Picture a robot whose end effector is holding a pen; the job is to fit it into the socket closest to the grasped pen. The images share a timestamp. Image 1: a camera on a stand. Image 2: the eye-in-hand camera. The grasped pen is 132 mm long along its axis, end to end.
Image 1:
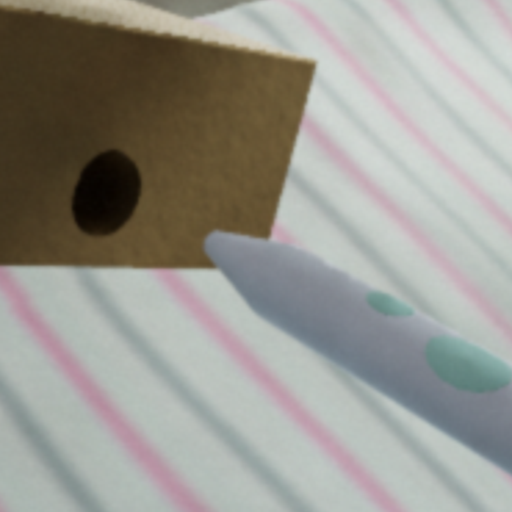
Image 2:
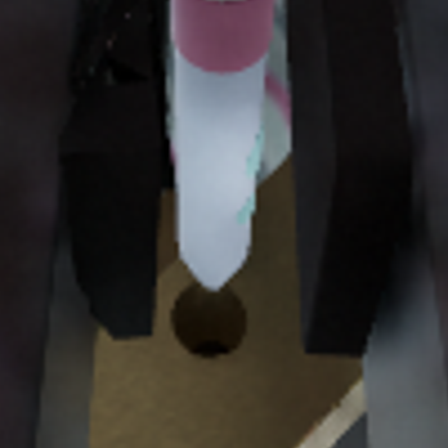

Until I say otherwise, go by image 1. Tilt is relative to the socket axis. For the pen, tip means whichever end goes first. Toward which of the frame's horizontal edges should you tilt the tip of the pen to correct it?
Toward the bottom edge
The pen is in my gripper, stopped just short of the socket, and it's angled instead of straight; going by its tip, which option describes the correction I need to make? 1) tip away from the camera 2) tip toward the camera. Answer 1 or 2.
2
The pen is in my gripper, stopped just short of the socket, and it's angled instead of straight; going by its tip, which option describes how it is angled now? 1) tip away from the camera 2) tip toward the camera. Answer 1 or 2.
1
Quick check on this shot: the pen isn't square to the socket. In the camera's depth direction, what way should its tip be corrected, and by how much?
Toward the camera, 3.5°
